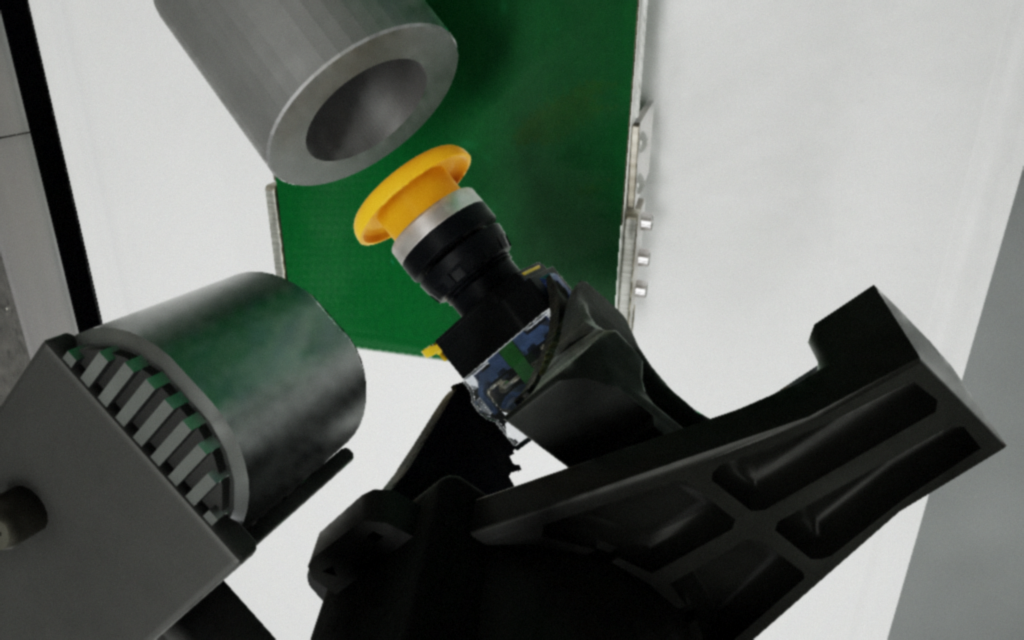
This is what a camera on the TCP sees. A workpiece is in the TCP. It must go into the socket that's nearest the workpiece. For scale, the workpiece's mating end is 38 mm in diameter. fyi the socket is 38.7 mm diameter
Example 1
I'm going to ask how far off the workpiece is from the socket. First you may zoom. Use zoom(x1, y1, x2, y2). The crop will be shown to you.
zoom(180, 0, 630, 450)
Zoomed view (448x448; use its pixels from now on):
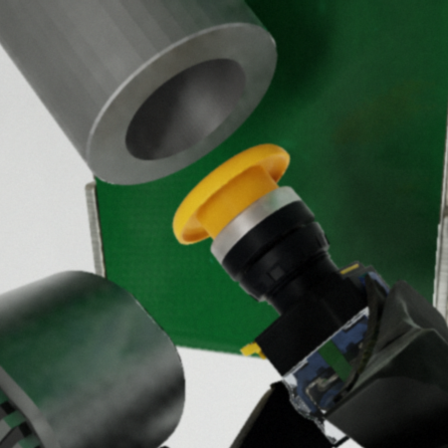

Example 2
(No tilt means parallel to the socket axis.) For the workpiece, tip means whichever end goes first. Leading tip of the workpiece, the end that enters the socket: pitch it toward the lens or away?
Away

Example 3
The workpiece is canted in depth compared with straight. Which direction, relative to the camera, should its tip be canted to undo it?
Away from the camera

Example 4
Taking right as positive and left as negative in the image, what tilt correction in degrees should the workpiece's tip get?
2°

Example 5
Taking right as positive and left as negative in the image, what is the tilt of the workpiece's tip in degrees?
-2°

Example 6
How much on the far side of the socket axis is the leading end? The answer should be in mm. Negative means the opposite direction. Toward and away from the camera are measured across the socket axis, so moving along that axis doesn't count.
2.7

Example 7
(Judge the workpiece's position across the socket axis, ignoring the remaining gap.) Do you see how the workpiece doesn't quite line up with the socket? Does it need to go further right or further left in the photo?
It needs to go further right.

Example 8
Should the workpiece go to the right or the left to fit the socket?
It should go to the right.
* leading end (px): (222, 183)
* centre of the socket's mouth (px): (187, 112)
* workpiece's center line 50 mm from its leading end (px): (336, 327)
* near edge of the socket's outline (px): (165, 81)
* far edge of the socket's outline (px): (205, 137)
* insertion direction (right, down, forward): [-0.59, -0.79, 0.14]
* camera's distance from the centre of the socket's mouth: 21.4 cm
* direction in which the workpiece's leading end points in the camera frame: [-0.62, -0.78, 0.07]
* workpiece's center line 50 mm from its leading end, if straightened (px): (331, 329)
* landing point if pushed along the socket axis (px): (178, 124)
